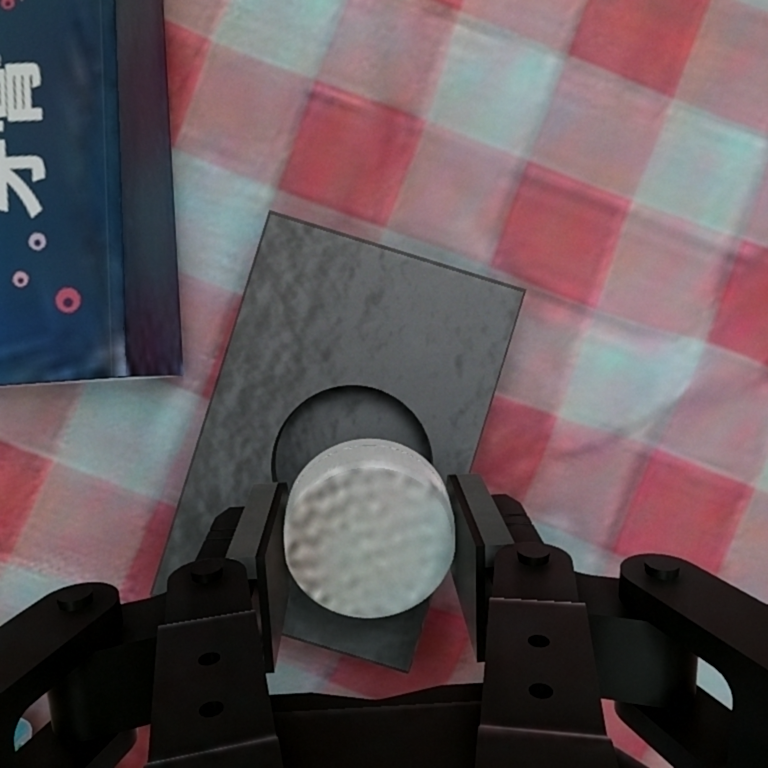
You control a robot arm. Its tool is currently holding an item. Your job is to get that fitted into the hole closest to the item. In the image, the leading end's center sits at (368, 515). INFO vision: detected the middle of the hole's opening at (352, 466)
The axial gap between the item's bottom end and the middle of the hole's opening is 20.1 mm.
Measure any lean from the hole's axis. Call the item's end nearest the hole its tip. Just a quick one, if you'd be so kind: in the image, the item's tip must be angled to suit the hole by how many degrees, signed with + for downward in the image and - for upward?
+16°

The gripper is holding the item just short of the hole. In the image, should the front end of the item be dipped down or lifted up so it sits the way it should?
down

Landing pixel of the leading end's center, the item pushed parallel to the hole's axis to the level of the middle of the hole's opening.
(369, 501)

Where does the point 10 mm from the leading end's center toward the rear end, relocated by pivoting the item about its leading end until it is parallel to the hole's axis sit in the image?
(368, 523)

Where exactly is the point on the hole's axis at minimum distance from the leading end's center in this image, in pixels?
(349, 475)

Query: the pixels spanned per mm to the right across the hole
4.1

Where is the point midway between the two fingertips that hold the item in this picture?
(369, 531)

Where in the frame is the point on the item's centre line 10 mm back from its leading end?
(369, 536)

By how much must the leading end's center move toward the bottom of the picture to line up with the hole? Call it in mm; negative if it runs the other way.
-8.7

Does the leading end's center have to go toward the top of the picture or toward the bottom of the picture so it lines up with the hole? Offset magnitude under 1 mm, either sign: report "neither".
Up

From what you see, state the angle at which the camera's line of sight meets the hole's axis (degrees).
6

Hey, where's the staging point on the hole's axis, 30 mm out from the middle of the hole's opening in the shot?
(347, 480)

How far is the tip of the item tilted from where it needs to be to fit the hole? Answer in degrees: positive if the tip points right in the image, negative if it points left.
-2°

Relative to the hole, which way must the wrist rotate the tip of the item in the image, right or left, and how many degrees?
Right, 2 degrees

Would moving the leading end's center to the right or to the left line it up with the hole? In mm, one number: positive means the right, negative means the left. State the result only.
-4.3

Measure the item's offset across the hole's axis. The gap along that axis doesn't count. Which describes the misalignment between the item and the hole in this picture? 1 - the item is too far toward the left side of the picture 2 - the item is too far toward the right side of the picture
2
